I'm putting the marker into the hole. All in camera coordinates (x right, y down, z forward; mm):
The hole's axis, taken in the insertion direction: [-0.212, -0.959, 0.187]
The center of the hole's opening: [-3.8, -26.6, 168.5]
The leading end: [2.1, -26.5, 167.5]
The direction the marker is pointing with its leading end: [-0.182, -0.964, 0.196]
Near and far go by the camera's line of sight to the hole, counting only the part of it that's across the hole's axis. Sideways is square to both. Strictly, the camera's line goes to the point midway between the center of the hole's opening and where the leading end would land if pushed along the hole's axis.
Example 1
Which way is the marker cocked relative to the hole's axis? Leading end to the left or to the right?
Right

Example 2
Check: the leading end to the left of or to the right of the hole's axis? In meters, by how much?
0.006 m right

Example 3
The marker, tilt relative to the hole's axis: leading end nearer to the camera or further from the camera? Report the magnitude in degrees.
1 deg further

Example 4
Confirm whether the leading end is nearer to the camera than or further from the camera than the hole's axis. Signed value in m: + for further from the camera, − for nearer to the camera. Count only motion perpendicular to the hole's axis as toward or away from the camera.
-0.001
